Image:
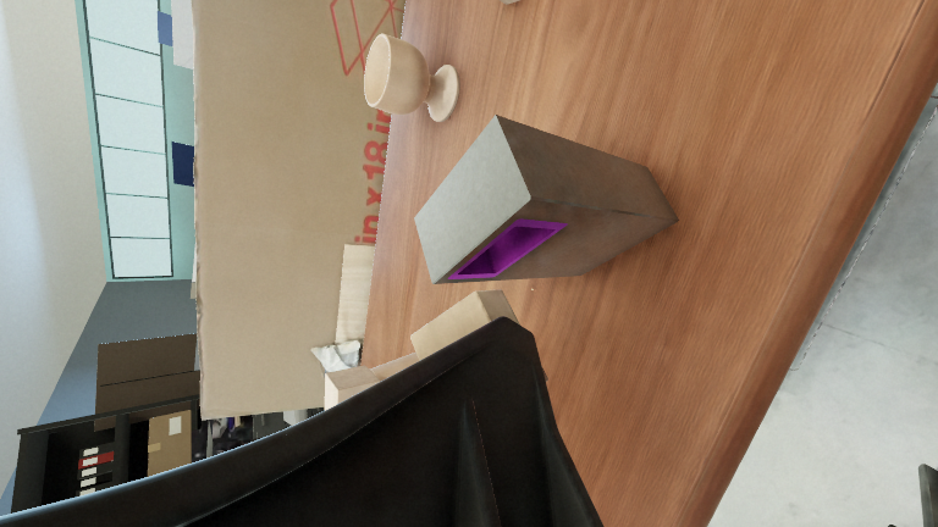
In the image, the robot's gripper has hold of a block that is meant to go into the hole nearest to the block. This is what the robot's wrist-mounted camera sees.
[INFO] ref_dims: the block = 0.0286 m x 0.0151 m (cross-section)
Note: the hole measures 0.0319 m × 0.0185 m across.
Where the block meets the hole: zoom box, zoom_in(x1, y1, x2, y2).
zoom_in(300, 120, 620, 440)
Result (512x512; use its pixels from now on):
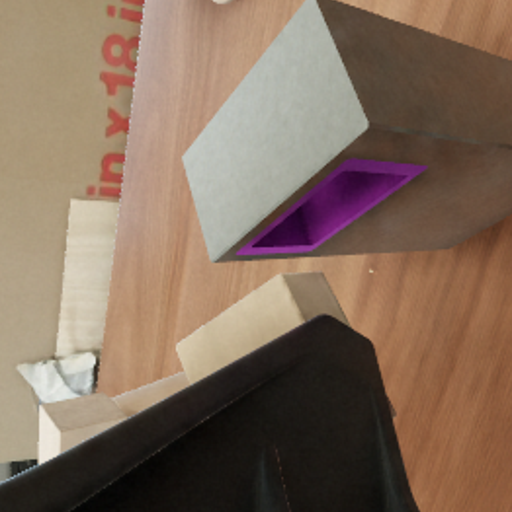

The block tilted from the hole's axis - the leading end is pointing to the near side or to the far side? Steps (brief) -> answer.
Leading end at (247, 307)
10 mm back along its center line: (269, 355)
If it were straight, that would be at (262, 358)
The difference has a component of 0.3 px to the far side
At about 0.93 px/mm, that's 0.3 / 0.93 = 0.3 mm
Its tail end leans asin(0.3 / 10) = 2° that way, so its leading end points to the near side
Answer: Near side

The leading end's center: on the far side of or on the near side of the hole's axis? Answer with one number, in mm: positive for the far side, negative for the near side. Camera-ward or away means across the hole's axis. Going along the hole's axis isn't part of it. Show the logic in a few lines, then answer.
Leading end at (247, 307), hole at (325, 213)
Gap along the axis ≈ 15.0 mm
Pushed straight in, it lands at (227, 237)
Its miss has a component of 7.9 px to the near side
Scale that way ≈ 1.74 px/mm
Offset = 7.9 / 1.74 = 4.5 mm
Answer: -4.5

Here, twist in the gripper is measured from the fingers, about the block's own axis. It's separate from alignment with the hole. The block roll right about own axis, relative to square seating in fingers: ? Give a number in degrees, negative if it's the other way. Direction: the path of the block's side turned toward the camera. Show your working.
Across its leading end, its midline runs from (199, 340) to (302, 270)
Square in the fingers, that would run from (204, 339) to (297, 271)
So it's rolled about 6° right
Answer: 6

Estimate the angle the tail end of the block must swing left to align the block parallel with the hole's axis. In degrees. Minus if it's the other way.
8

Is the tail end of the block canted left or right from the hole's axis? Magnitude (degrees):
Right, 8 degrees

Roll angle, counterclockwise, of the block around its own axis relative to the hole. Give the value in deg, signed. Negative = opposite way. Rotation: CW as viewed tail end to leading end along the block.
-16
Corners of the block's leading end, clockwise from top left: (172, 345), (278, 272), (323, 269), (223, 335)
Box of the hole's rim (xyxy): [249, 170, 409, 247]
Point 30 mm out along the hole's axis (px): (377, 353)
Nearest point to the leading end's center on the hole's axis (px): (350, 279)
